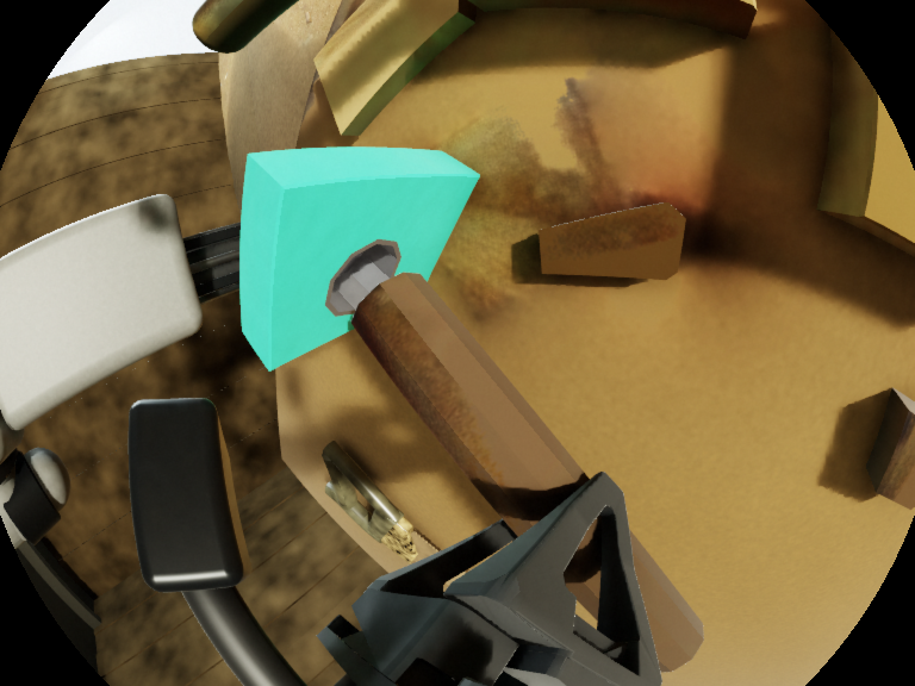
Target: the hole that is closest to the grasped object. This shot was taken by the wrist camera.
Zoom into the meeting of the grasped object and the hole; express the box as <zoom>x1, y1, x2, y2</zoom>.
<zoom>220, 220, 620, 620</zoom>
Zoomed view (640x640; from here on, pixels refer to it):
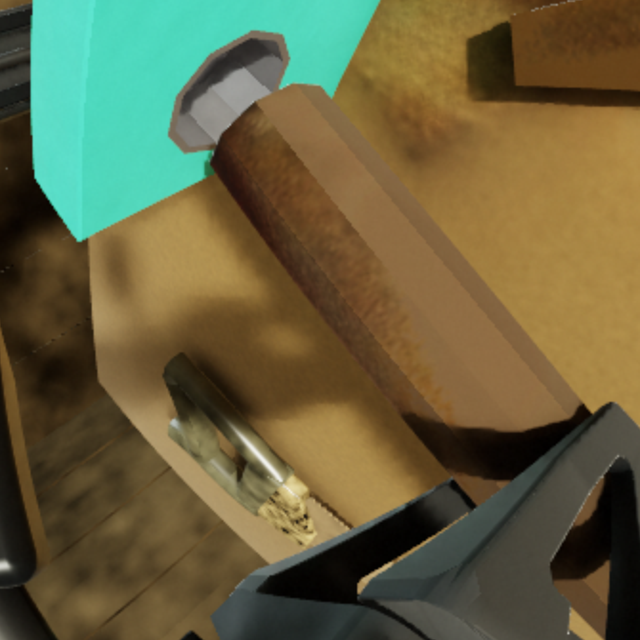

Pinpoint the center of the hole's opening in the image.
[231, 94]

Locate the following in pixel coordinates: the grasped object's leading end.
[267, 130]

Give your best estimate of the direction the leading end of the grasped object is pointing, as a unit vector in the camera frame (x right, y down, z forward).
[-0.62, -0.76, 0.21]

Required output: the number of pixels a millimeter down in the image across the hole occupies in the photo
3.8

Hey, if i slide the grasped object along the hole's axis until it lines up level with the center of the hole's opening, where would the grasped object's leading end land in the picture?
[233, 97]

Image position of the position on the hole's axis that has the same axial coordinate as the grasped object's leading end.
[266, 127]

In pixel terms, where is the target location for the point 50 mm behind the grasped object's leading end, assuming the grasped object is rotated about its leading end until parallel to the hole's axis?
[408, 264]

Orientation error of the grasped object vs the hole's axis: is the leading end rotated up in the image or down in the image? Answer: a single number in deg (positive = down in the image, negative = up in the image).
-8

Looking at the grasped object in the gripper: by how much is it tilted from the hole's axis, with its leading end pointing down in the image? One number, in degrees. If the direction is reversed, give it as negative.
-8

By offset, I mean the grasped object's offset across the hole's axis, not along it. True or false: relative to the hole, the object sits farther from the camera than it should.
True
